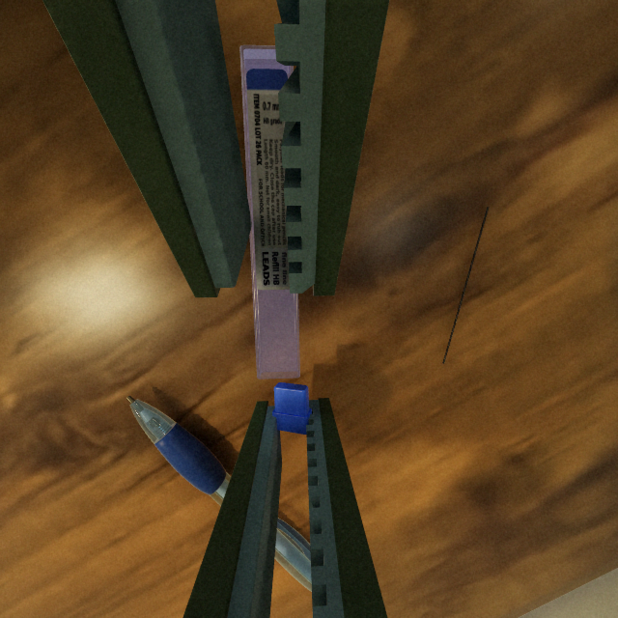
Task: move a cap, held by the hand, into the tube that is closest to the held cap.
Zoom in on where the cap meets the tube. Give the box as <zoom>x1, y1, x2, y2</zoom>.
<zoom>190, 350, 320, 480</zoom>
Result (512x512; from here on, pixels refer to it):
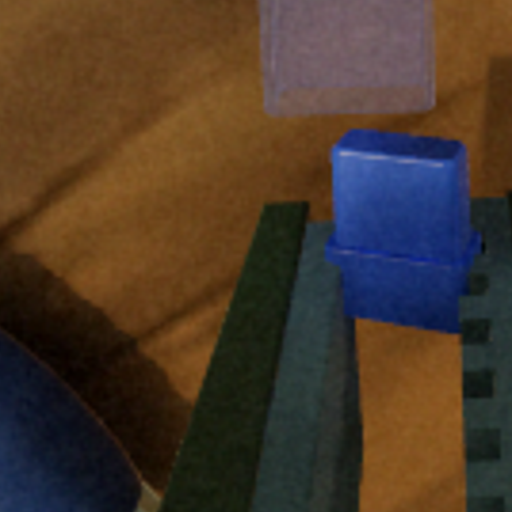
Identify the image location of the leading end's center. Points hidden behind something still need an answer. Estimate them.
(399, 144)
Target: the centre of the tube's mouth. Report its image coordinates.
(352, 97)
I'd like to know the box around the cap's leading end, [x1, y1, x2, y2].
[327, 125, 469, 164]
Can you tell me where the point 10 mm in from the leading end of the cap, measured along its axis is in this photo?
(404, 272)
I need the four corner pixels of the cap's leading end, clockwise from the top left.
(347, 125), (469, 139), (455, 164), (327, 148)
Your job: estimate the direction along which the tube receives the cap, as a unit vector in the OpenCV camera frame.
[-0.02, -0.99, -0.16]
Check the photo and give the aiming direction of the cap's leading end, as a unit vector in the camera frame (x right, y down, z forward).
[-0.03, -0.99, -0.17]
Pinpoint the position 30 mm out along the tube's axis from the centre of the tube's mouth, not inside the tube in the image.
(369, 503)
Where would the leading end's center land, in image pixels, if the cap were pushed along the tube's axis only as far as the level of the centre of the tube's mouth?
(396, 67)
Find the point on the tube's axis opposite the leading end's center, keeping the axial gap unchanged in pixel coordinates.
(355, 180)
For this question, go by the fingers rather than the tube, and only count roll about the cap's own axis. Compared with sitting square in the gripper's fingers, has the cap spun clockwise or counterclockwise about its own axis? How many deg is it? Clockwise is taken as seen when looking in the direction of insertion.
18° counterclockwise
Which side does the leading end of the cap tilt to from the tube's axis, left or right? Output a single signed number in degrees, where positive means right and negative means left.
-1
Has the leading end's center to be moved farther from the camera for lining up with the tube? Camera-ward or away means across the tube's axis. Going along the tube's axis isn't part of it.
no
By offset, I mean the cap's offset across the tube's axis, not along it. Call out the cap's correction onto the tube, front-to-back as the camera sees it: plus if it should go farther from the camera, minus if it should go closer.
-4.5 mm
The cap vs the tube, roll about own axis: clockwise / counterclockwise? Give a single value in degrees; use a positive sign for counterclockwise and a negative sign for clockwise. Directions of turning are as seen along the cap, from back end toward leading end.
18
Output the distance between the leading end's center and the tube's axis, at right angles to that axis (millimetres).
5.4
